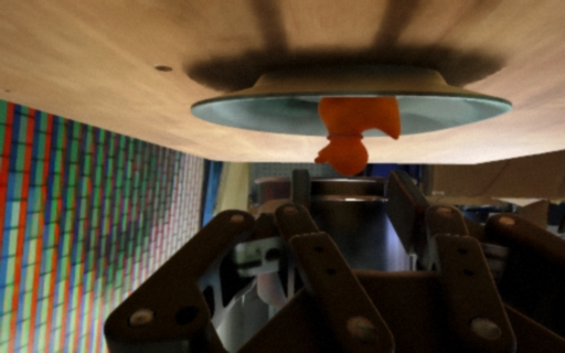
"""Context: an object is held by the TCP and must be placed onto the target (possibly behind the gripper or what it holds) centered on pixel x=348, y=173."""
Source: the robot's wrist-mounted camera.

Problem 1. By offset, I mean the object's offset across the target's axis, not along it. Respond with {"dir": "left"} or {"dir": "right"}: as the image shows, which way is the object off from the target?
{"dir": "left"}
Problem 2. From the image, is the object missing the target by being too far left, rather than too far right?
Yes
